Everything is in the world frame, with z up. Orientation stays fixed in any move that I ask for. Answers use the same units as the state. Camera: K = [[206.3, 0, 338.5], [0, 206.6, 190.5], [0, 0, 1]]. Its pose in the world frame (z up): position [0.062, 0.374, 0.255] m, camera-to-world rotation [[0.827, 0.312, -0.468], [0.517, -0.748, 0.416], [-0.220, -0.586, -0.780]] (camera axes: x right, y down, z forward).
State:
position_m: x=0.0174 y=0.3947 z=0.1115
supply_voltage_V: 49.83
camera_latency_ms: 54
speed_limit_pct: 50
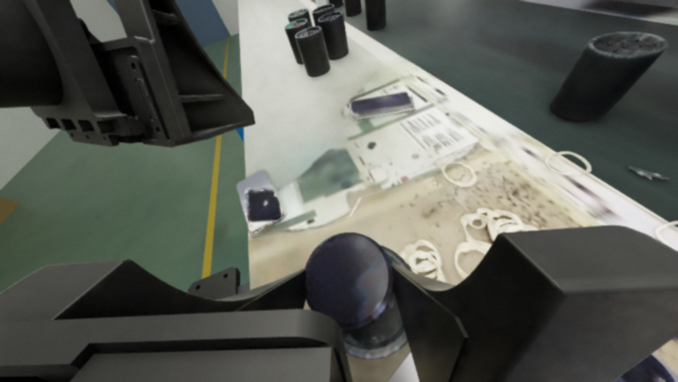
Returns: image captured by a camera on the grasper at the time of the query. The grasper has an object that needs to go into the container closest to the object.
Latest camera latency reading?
54 ms

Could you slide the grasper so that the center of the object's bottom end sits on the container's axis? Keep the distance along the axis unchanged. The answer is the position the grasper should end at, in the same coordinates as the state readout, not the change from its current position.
x=0.0289 y=0.3935 z=0.1115
